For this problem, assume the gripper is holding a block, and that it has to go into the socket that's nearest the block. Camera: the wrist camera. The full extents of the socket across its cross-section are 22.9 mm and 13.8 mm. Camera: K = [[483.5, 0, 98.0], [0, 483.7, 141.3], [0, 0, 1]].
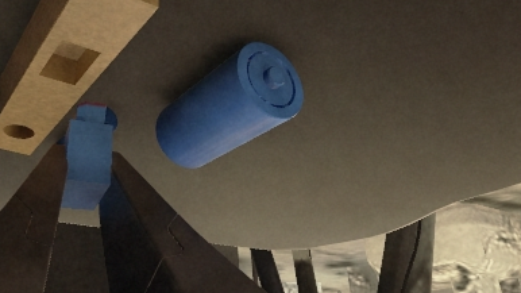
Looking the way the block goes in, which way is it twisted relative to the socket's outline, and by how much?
Counterclockwise, 13°
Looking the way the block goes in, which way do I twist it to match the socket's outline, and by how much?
Clockwise, 13°
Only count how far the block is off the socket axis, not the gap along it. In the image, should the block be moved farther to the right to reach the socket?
No
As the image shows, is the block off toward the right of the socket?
Yes
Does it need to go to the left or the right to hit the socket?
left
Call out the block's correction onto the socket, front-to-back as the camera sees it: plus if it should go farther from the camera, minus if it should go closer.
+4.8 mm
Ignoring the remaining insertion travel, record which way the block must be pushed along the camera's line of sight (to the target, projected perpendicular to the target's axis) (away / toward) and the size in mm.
Away, 4.8 mm
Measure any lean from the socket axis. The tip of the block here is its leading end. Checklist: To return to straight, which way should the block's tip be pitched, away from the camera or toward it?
The tip should be pitched 3° toward the camera.
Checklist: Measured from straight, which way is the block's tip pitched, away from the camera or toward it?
The tip is pitched 3° away from the camera.
